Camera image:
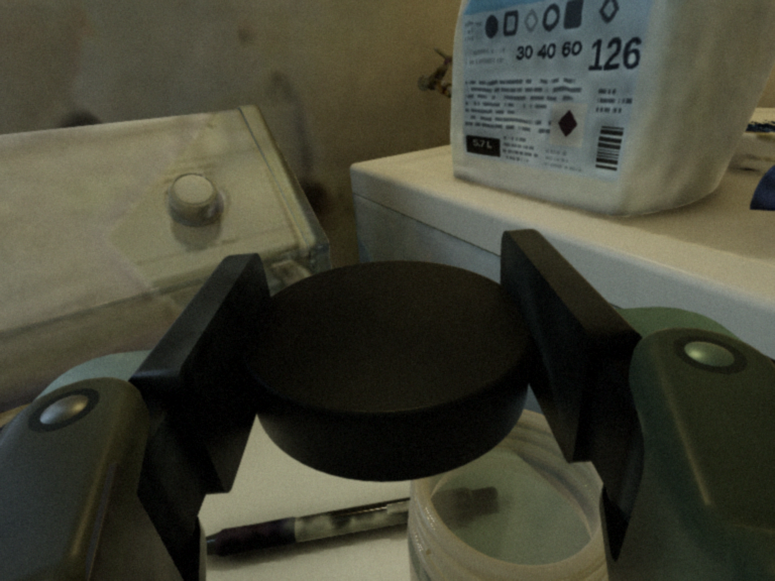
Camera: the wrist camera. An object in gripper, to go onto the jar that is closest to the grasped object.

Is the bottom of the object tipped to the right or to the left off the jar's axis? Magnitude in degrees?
left, 0.6°
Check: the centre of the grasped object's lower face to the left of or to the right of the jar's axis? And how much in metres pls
left, 0.0247 m
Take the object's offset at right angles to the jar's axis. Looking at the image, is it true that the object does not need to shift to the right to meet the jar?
No
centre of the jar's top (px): (510, 474)
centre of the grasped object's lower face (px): (389, 371)
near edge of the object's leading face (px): (365, 486)
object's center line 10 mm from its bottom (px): (385, 329)
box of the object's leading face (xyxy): [255, 307, 527, 483]
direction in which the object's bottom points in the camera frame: [0.06, 0.88, 0.47]
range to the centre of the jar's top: 10.4 cm
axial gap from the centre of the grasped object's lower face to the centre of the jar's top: 0.0274 m
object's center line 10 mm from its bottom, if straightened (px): (385, 329)
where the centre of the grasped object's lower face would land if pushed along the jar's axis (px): (398, 467)
